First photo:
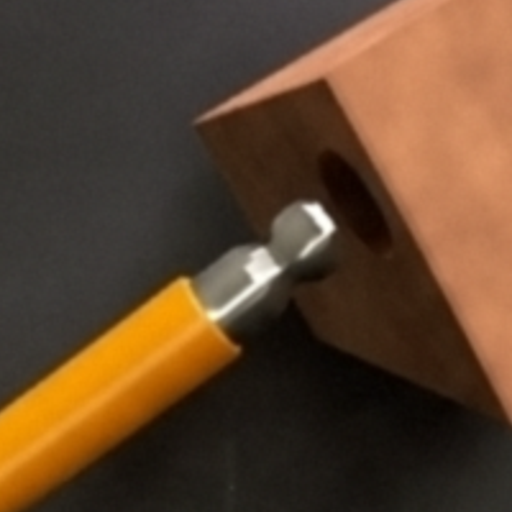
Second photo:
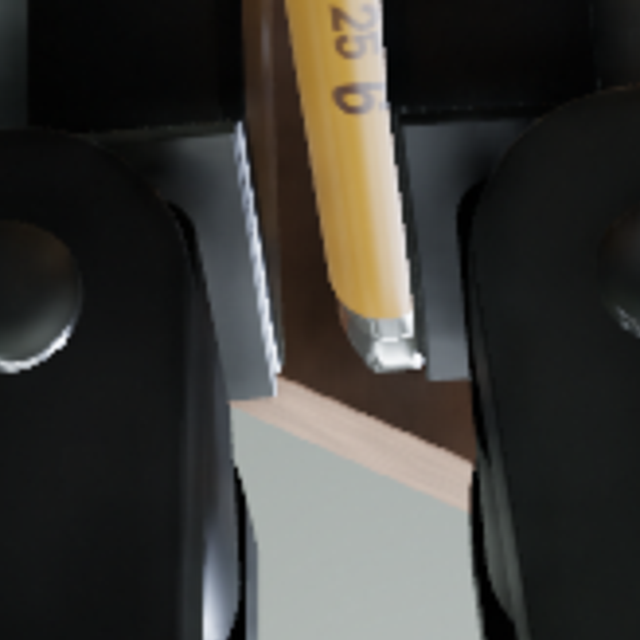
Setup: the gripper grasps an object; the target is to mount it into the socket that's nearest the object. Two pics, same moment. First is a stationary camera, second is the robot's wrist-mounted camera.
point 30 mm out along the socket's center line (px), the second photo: (406, 217)
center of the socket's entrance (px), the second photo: (411, 298)
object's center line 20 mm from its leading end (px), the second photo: (380, 213)
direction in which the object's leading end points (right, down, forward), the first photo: [0.79, -0.61, -0.09]
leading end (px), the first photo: (333, 222)

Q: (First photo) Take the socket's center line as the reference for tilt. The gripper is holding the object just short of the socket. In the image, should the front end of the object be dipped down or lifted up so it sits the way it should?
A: down

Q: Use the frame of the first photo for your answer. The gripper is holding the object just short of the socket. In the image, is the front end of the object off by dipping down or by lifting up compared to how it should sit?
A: up
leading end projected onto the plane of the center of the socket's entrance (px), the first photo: (368, 199)
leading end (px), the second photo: (394, 339)

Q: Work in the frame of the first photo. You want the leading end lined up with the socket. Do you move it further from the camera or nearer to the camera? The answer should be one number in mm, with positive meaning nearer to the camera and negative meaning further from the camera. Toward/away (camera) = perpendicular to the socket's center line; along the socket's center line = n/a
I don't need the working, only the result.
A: -3.6

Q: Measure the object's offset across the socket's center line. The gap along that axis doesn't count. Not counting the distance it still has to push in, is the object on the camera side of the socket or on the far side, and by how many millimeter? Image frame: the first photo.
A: On the camera side, 3.6 mm.
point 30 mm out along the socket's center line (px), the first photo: (33, 402)
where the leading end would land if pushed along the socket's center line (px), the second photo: (394, 346)
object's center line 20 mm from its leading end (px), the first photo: (128, 376)
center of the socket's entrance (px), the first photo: (354, 203)

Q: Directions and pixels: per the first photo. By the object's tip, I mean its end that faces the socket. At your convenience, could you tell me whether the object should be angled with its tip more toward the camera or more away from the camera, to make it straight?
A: Away

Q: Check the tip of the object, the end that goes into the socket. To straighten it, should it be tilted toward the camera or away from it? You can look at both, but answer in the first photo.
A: Away from it

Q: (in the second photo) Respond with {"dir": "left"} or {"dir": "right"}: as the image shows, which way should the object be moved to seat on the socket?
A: {"dir": "right"}
